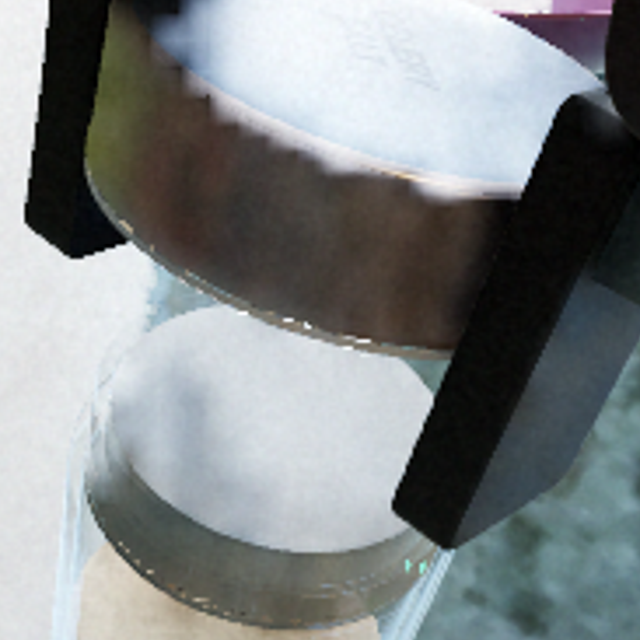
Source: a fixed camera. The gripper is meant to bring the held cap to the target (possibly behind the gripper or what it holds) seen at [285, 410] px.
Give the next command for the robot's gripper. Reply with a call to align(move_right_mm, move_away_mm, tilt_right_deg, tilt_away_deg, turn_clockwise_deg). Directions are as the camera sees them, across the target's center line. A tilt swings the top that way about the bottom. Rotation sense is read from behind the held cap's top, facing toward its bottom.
align(0.1, 0.4, -3, -10, 0)

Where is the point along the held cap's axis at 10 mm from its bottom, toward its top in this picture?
[371, 108]

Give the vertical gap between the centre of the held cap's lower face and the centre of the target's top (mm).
24 mm

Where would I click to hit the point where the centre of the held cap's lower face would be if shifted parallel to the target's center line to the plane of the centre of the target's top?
[283, 412]

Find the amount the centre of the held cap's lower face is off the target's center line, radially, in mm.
0 mm
